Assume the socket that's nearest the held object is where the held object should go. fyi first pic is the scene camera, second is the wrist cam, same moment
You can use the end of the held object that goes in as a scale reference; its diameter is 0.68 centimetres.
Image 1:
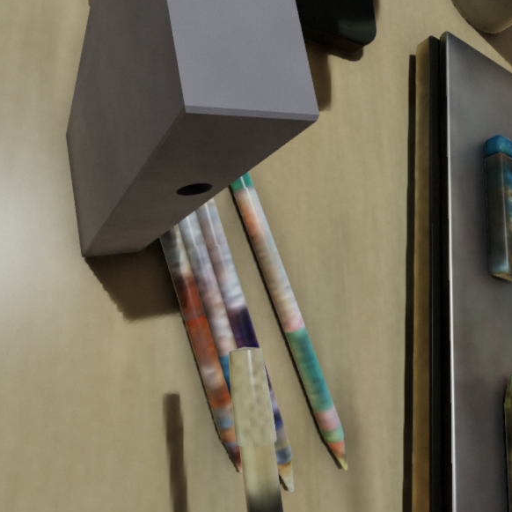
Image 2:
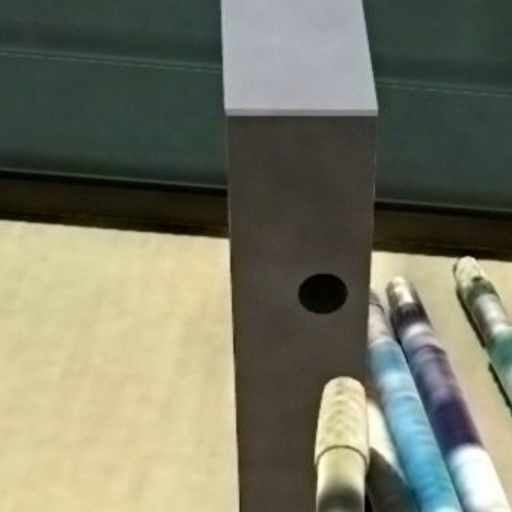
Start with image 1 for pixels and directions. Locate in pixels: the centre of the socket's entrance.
[194, 189]
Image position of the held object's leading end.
[244, 346]
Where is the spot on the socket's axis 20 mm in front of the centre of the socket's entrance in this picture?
[210, 289]
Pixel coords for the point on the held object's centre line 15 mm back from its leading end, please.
[256, 439]
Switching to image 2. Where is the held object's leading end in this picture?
[344, 391]
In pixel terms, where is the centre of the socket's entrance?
[322, 294]
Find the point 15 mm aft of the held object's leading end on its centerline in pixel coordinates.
[341, 464]
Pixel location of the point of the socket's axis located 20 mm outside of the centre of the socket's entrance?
[331, 382]
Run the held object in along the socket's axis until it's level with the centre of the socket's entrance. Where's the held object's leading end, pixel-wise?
[330, 251]
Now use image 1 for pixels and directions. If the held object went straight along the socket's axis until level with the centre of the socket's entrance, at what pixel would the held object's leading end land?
[214, 176]
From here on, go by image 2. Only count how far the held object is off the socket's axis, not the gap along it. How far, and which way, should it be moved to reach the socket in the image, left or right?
1.7 mm left
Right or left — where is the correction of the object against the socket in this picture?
Left
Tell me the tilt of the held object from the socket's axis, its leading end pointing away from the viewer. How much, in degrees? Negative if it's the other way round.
4
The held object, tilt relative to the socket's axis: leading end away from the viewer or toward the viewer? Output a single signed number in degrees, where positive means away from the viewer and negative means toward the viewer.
4
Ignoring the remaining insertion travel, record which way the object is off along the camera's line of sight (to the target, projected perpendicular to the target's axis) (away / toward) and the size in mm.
Toward, 7.4 mm
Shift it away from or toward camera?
Away
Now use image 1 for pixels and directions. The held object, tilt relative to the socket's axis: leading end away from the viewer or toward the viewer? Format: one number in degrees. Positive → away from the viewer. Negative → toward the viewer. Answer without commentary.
5
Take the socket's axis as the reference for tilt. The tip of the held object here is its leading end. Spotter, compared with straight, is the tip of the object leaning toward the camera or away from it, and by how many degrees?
Away from the camera, 5°
